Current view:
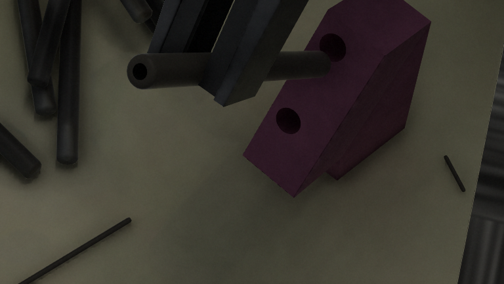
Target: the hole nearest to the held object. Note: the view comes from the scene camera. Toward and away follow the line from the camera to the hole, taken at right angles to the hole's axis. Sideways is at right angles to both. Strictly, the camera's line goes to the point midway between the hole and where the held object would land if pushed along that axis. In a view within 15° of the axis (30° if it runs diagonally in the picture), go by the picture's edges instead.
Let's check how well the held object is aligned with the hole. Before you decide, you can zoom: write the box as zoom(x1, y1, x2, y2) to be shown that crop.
zoom(230, 0, 360, 130)
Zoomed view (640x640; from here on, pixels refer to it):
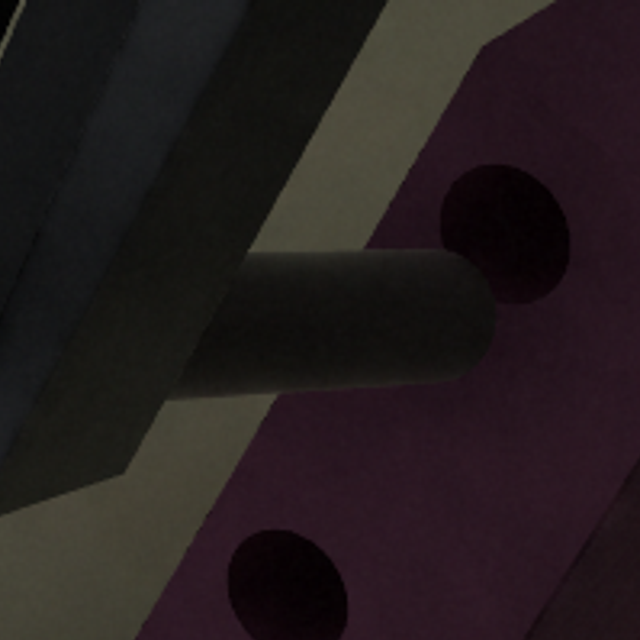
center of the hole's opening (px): (504, 234)
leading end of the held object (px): (442, 315)
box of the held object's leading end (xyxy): [382, 249, 503, 381]
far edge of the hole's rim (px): (454, 269)
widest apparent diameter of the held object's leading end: 133 px
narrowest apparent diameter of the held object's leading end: 120 px
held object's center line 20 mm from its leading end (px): (343, 319)
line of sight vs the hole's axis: 34°
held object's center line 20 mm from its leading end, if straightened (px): (325, 396)
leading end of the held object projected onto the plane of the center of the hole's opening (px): (526, 258)
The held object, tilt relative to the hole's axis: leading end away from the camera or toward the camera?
away
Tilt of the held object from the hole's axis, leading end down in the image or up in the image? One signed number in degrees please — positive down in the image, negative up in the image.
12
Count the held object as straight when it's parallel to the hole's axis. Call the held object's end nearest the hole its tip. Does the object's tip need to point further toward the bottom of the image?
No
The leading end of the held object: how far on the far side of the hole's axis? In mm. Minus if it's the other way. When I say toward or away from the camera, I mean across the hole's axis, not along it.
-0.5
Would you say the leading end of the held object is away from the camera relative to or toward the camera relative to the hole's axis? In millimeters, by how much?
0.5 mm toward
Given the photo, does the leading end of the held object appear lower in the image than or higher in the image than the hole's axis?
lower
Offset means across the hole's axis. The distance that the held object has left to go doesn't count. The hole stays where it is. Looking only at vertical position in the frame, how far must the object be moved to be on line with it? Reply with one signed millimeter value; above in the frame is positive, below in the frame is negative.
+2.7 mm
